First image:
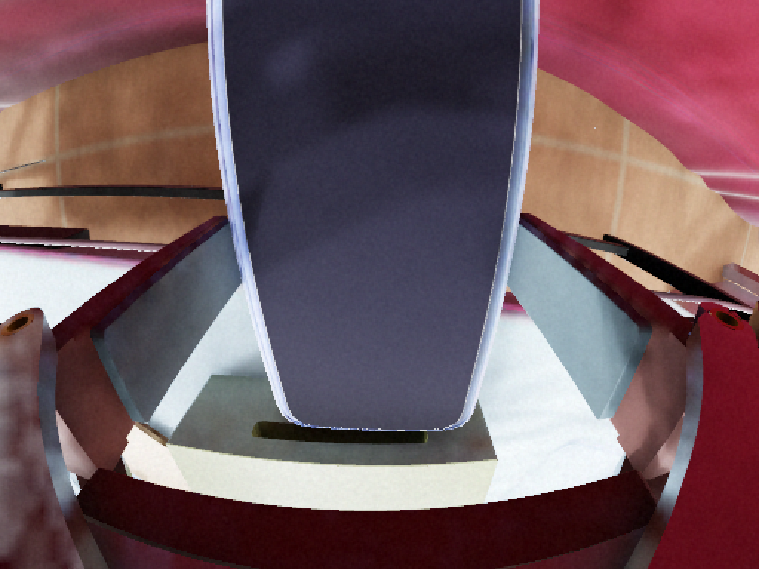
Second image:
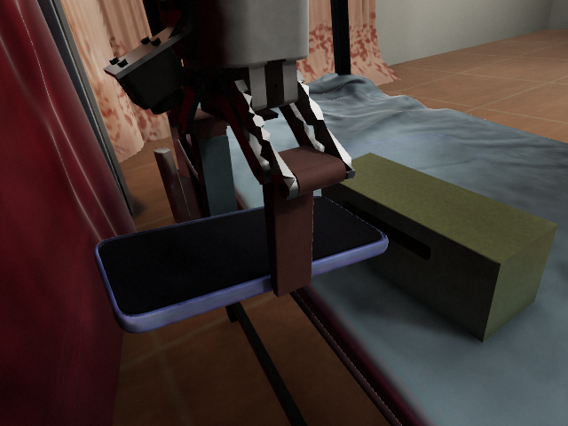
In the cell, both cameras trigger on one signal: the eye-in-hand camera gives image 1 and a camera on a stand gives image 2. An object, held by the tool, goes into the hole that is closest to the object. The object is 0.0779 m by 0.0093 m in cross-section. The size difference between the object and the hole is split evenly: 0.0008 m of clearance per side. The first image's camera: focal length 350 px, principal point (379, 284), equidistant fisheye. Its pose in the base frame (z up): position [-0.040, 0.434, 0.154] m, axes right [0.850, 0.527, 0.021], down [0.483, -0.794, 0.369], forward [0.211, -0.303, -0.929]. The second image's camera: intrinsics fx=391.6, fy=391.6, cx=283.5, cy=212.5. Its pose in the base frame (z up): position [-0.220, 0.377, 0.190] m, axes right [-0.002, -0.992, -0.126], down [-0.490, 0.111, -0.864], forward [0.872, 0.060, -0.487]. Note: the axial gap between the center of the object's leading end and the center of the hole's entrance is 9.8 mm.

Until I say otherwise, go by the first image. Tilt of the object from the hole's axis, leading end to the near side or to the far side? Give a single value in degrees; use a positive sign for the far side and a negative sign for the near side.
+11
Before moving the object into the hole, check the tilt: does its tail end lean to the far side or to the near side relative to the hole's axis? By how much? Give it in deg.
11° to the near side
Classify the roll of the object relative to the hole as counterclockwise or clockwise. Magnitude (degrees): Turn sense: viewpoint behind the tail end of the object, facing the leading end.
1° clockwise
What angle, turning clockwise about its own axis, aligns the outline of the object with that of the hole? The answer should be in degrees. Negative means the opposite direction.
-1
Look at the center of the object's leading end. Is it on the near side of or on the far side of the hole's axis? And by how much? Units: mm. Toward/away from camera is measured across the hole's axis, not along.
5 mm to the near side
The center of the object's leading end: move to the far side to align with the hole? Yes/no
yes
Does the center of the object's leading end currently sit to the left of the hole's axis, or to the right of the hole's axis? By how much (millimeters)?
17 mm right
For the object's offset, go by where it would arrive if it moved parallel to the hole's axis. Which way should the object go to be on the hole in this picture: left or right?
left
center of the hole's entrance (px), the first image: (337, 434)
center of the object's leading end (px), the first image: (375, 424)
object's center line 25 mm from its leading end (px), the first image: (374, 385)
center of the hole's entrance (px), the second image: (382, 227)
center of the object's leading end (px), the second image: (354, 219)
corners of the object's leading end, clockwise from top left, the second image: (326, 195), (389, 234), (387, 246), (324, 206)
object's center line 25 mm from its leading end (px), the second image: (325, 226)
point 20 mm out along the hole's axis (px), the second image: (359, 238)
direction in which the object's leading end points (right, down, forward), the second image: [0.85, -0.19, 0.50]
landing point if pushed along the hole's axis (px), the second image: (364, 214)
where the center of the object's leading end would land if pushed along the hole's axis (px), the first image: (375, 439)
